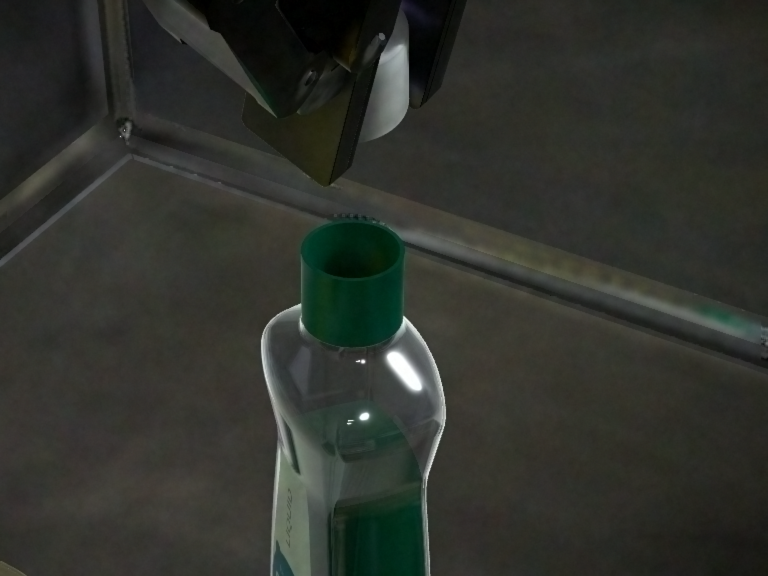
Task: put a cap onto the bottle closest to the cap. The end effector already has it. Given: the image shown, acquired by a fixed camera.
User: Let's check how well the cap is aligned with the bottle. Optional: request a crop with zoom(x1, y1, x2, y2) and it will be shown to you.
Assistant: zoom(120, 0, 520, 400)
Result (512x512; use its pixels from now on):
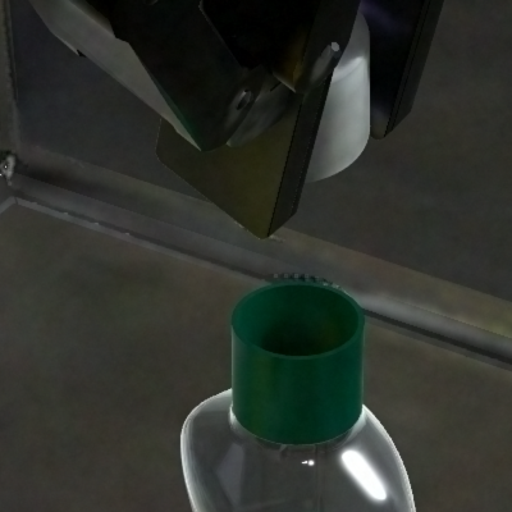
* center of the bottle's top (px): [298, 319]
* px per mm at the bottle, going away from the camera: 3.9
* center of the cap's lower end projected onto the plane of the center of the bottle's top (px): [289, 308]
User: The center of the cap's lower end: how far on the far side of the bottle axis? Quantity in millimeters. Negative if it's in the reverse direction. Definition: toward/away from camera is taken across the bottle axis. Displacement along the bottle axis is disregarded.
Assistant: 2.8
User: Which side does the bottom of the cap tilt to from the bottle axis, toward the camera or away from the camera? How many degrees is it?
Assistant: away, 12 degrees
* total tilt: 12 degrees
